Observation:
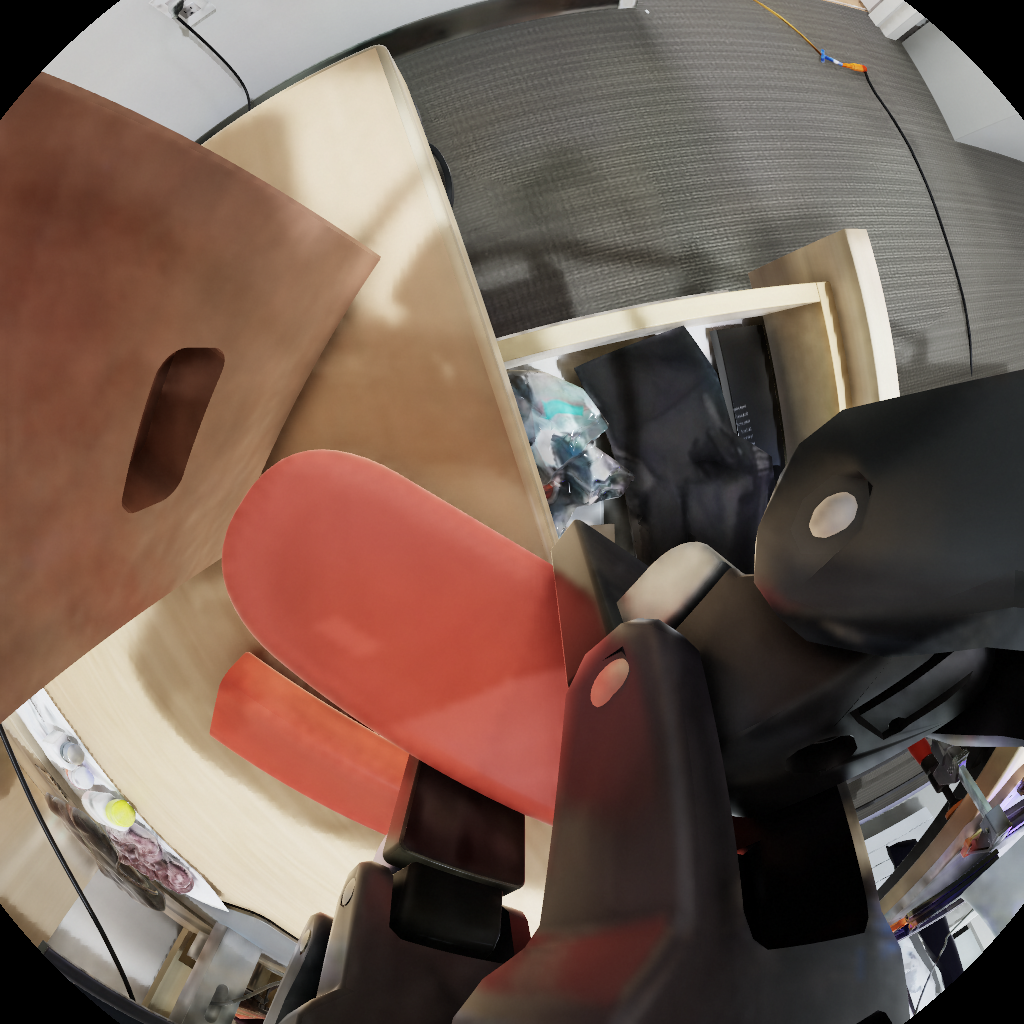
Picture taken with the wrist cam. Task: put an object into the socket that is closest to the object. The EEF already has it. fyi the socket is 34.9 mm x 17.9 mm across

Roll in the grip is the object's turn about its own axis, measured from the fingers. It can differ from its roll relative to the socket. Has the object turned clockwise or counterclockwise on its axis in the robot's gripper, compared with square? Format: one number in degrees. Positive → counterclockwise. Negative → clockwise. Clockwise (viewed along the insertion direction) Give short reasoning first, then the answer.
Across its leading end, its midline runs from (227, 549) to (285, 458)
Square in the fingers, that would run from (238, 545) to (275, 458)
So it's rolled about 25° clockwise
So: -25

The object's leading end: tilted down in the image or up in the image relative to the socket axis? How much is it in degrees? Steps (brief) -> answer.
Leading end at (254, 504)
50 mm back along its center line: (502, 671)
If it were straight, that would be at (500, 675)
The difference has a component of 4.4 px up in the image
At about 5.86 px/mm, that's 4.4 / 5.86 = 0.8 mm
Its rear end leans asin(0.8 / 50) = 1° that way, so its leading end points down in the image
So: down, 1 deg

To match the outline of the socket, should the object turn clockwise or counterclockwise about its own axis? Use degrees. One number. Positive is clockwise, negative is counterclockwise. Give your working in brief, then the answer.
Across its leading end, its midline runs from (227, 549) to (285, 458)
Matched to the socket, that would run from (239, 545) to (274, 458)
So it's rolled about 26° clockwise
So: -26

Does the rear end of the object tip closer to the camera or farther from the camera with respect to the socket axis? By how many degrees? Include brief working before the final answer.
If it were straight, the object would be seen about 69° from end-on
It's seen about 70° from end-on
Its rear end leans 70 - 69 = 1° farther from the camera, so its leading end points closer to the camera
So: farther, 1 deg

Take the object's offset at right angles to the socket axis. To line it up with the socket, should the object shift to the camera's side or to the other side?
the other side
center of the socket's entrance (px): (169, 433)
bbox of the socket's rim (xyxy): [122, 347, 224, 513]
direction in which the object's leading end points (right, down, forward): [-0.82, -0.56, -0.13]
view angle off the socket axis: 55 deg
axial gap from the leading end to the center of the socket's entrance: 24.0 mm
